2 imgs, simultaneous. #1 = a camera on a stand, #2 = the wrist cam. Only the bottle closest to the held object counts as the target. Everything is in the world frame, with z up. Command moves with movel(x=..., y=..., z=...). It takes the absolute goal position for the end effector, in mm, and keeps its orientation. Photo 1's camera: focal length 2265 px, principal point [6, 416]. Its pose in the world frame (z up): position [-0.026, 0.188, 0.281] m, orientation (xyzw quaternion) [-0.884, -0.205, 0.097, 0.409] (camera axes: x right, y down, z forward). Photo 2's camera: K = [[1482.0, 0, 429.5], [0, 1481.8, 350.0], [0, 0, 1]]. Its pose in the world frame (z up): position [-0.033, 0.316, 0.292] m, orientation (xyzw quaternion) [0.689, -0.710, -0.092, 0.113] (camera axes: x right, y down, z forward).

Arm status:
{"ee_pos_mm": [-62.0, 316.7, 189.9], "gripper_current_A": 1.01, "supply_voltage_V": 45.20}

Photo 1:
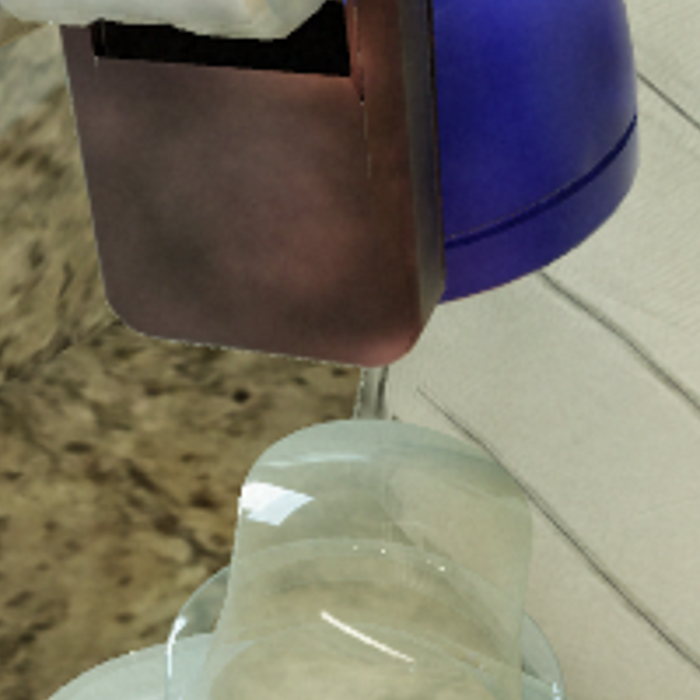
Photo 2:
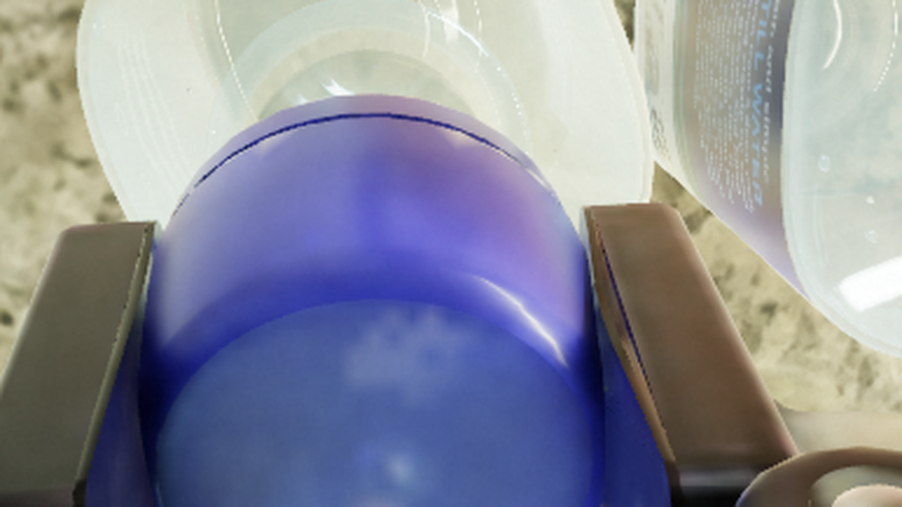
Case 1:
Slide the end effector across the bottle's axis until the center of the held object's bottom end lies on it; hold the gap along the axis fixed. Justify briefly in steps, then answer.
Now at [-62.0, 316.7, 189.9]
Move by [-0.5, 0.4, 0.0]
x: -62.0 - 0.5 = -62.5
y: 316.7 + 0.4 = 317.1
z: 189.9 + 0.0 = 189.9
So: movel(x=-62.5, y=317.1, z=189.9)
